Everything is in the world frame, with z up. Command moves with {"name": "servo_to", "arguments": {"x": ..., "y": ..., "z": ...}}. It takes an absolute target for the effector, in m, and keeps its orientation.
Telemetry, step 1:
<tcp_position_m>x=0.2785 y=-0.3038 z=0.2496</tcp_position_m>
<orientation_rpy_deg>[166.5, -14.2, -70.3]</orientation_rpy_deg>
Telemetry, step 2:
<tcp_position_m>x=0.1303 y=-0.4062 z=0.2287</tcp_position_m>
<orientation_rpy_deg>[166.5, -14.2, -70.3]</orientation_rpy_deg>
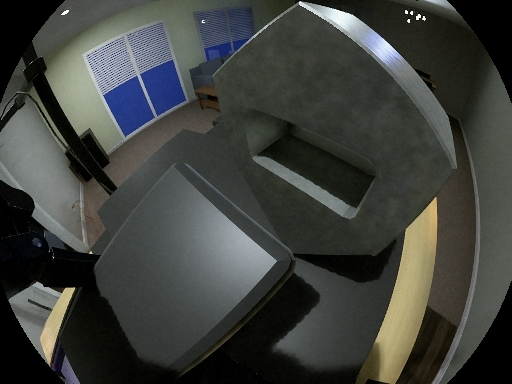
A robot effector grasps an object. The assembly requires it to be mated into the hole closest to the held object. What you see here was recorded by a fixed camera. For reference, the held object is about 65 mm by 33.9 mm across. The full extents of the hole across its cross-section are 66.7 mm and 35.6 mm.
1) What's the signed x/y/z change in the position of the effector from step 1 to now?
x=-0.1482 y=-0.1024 z=-0.0209
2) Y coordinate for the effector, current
-0.4062
